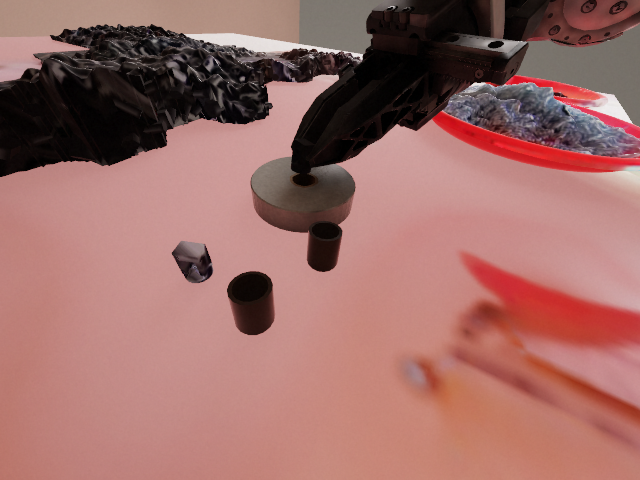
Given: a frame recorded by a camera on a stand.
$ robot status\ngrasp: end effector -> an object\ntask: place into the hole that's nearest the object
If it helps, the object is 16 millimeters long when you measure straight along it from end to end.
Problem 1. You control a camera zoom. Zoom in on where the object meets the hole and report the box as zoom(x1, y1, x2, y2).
zoom(240, 110, 340, 210)
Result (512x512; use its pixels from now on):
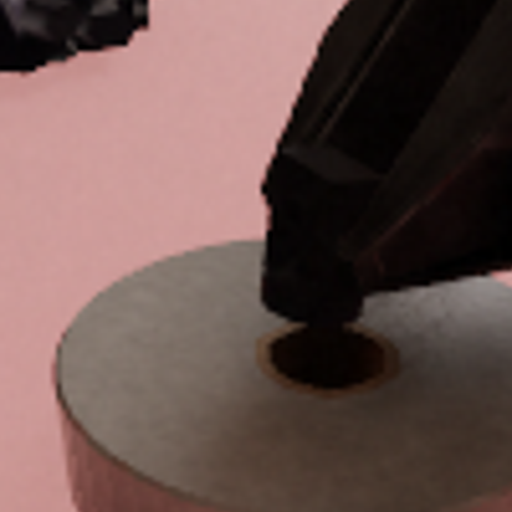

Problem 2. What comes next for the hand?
Tilt the object's back end 6.5° left and 5.5° toward the camera, pivoting on its lower end. Shift the object 2.1 mm right. Then guide it straight in.

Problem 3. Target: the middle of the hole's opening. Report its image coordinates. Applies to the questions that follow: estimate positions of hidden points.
[327, 356]

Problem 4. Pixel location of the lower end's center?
[310, 308]

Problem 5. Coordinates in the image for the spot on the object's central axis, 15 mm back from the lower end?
[329, 172]

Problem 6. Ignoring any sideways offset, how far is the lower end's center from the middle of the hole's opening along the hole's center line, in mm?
6.3 mm

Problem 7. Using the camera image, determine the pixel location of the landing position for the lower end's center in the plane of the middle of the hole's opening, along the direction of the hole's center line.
[309, 358]
